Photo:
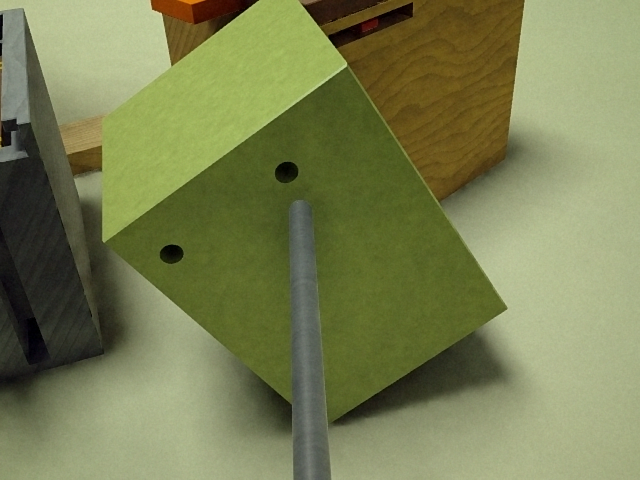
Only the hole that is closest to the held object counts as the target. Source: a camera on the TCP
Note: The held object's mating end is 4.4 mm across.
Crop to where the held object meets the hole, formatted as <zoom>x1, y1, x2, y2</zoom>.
<zoom>200, 130, 410, 340</zoom>
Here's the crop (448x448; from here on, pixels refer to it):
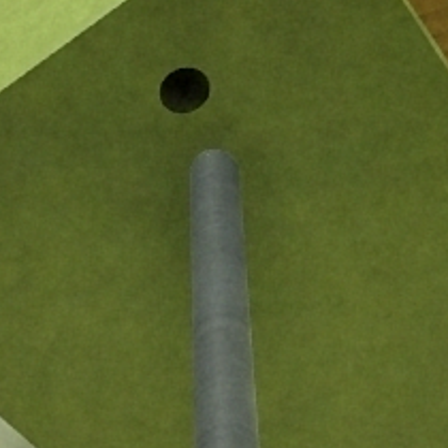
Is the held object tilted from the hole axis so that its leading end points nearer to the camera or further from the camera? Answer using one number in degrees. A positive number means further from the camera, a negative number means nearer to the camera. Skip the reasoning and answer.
+7
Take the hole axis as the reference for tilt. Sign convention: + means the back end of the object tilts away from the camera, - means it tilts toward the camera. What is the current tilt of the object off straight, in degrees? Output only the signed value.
-7
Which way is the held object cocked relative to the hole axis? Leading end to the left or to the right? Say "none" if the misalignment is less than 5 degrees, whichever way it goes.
Right
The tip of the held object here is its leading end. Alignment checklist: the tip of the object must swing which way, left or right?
left
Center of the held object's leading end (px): (214, 161)
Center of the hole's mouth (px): (184, 90)
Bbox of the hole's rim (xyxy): [159, 67, 210, 113]
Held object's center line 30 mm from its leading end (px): (222, 362)
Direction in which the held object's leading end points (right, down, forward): [-0.05, -0.53, 0.85]
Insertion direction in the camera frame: [-0.25, -0.56, 0.79]
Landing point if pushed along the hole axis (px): (184, 94)
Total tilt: 12 degrees
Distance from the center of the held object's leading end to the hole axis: 0.4 mm
